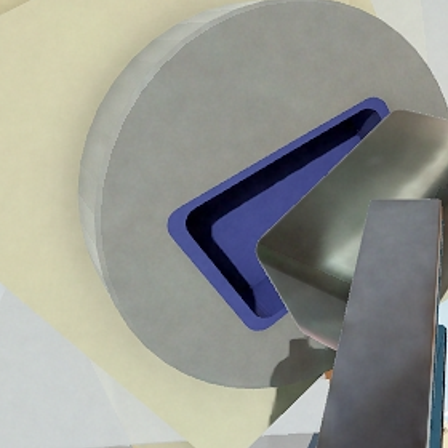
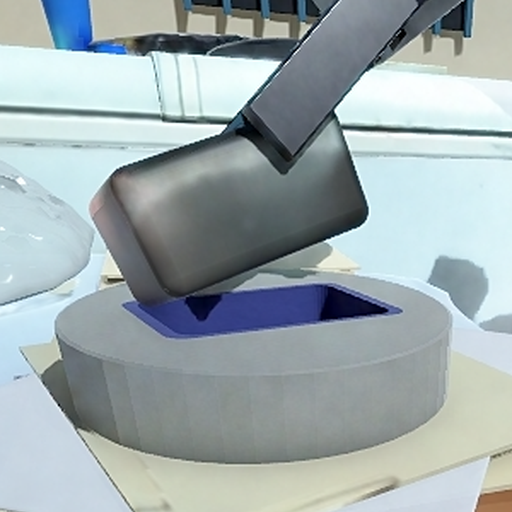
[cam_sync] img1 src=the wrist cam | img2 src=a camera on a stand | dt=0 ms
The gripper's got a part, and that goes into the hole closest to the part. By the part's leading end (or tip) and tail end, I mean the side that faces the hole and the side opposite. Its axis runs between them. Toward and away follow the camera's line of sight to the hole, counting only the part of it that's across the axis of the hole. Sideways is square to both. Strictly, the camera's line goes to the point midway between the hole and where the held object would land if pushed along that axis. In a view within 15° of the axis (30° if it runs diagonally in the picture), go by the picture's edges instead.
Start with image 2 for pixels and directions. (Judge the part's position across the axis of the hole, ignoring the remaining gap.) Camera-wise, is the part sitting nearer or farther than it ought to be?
nearer

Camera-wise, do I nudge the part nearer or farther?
farther

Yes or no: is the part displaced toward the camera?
Yes

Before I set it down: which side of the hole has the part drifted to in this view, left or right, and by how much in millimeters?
Left, 2 millimeters

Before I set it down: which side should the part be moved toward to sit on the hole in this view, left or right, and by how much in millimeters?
Right, 2 millimeters

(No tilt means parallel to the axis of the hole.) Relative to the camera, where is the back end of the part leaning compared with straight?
Away from the camera

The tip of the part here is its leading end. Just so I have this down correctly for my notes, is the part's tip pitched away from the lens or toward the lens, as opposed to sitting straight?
Toward

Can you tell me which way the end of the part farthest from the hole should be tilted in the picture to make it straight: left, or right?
Right

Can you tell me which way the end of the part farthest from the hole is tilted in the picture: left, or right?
Left

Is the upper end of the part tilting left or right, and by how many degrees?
Left, 20 degrees
